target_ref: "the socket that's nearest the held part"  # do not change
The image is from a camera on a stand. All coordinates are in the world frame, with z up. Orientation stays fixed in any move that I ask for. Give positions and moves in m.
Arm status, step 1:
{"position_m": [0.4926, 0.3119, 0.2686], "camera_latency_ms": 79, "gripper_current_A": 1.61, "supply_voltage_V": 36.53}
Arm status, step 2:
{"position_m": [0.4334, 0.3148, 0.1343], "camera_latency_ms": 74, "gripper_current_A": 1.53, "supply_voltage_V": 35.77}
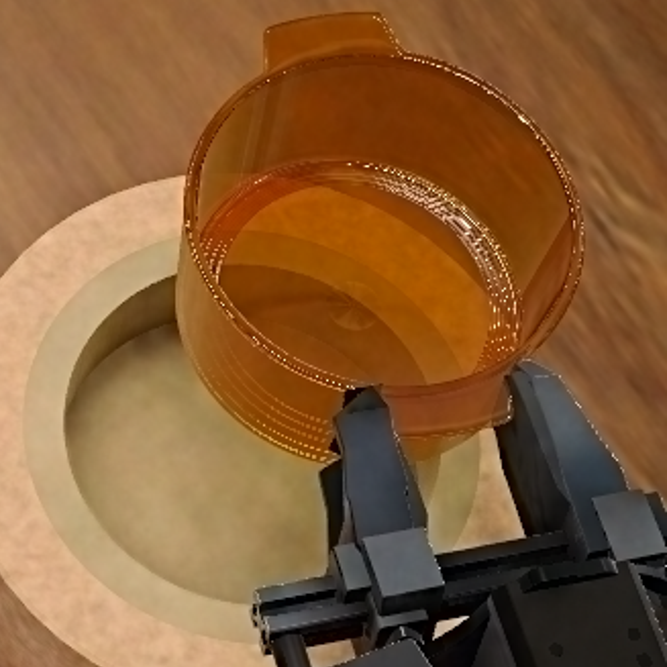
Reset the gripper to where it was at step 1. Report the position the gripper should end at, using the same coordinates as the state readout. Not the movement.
[0.4926, 0.3119, 0.2686]
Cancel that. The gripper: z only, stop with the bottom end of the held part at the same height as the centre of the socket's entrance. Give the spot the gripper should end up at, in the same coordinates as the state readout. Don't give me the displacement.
[0.4334, 0.3148, 0.1223]
